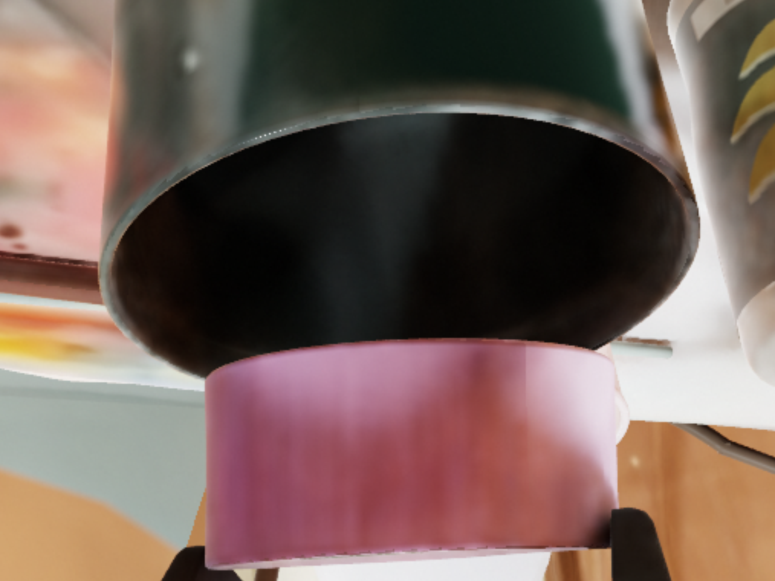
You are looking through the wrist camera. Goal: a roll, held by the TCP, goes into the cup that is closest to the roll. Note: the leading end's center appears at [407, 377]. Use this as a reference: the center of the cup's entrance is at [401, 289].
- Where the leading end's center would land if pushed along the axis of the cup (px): [397, 278]
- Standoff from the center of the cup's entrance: 11.8 mm
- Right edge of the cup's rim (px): [686, 260]

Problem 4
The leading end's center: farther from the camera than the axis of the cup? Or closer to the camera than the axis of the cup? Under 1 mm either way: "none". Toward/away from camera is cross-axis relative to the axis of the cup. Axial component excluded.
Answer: Closer

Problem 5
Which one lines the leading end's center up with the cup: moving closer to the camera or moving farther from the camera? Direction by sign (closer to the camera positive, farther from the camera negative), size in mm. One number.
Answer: -2.6
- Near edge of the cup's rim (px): [384, 115]
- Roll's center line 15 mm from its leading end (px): [413, 521]

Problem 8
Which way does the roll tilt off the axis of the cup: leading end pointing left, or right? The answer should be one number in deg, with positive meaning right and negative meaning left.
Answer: 3
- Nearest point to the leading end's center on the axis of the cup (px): [411, 386]

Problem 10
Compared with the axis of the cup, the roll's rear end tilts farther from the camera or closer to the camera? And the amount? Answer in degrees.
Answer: Farther, 14 degrees

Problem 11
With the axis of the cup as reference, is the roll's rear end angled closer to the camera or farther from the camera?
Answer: Farther
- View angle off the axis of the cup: 62 degrees
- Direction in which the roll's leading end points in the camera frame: [-0.04, -0.99, 0.14]
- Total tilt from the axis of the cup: 14 degrees
